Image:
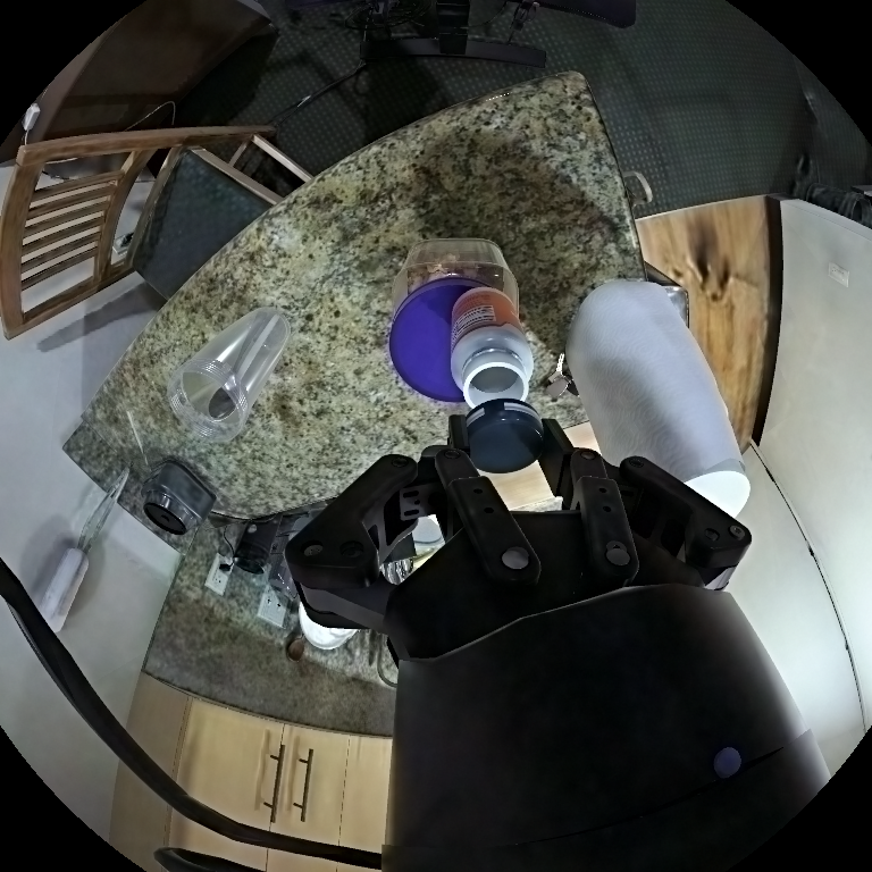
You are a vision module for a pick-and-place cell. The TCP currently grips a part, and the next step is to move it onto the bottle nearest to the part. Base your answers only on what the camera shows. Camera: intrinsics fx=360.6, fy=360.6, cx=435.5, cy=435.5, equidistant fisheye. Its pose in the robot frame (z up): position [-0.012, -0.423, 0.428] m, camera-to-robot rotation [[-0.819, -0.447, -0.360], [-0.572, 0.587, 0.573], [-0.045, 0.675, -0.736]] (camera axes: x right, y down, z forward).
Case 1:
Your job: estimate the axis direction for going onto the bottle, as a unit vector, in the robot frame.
[0.00, 0.00, -1.00]
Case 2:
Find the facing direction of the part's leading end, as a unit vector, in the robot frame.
[0.07, -0.05, -1.00]
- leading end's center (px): (501, 427)
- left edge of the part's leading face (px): (462, 433)
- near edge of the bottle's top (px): (491, 362)
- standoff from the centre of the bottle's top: 31.3 mm
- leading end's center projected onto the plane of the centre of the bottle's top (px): (496, 390)
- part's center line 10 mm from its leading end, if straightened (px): (503, 442)
